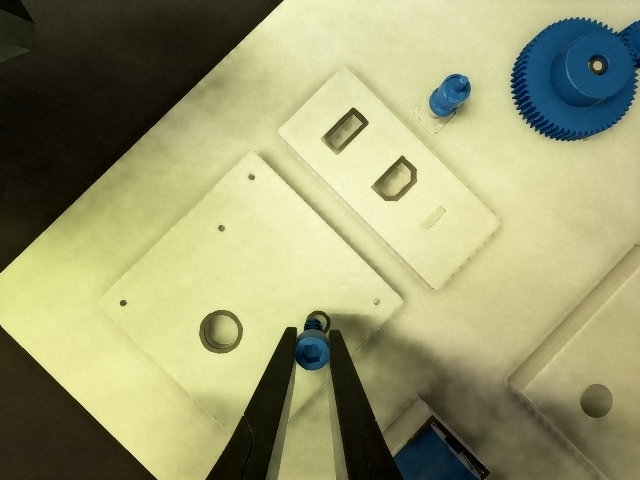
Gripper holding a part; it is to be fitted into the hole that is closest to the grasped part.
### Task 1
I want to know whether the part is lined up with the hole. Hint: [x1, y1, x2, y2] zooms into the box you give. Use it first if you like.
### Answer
[250, 270, 350, 370]
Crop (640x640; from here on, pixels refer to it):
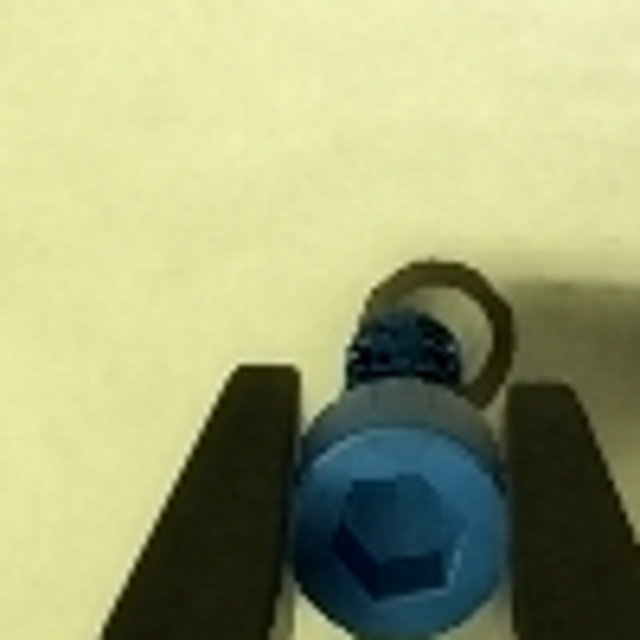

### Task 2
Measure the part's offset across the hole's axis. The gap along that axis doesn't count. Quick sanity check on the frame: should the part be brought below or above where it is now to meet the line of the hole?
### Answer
Below

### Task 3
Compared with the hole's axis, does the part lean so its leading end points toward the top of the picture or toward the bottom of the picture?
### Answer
Up

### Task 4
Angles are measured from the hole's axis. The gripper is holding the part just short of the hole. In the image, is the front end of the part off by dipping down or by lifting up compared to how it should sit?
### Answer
up

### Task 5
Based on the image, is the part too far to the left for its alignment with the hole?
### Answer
Yes

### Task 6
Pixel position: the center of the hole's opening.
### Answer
[436, 341]

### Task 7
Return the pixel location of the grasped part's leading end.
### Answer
[404, 364]

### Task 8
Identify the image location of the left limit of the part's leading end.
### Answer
[345, 364]

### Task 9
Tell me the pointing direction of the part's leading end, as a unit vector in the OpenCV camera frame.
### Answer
[-0.01, -0.07, 1.00]

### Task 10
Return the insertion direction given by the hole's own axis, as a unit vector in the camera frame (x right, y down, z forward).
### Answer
[-0.03, 0.02, 1.00]

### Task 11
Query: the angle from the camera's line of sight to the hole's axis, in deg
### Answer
14

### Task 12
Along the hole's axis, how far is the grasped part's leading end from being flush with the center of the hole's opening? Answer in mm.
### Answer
Unclear when looking along the axis: about 8 to 25 mm. A side view would settle it.

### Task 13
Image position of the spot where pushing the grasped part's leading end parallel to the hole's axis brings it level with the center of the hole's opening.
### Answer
[402, 306]

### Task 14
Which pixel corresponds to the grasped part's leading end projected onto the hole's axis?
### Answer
[441, 404]

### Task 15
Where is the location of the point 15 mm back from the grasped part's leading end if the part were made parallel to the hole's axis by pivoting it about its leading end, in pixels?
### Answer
[406, 427]
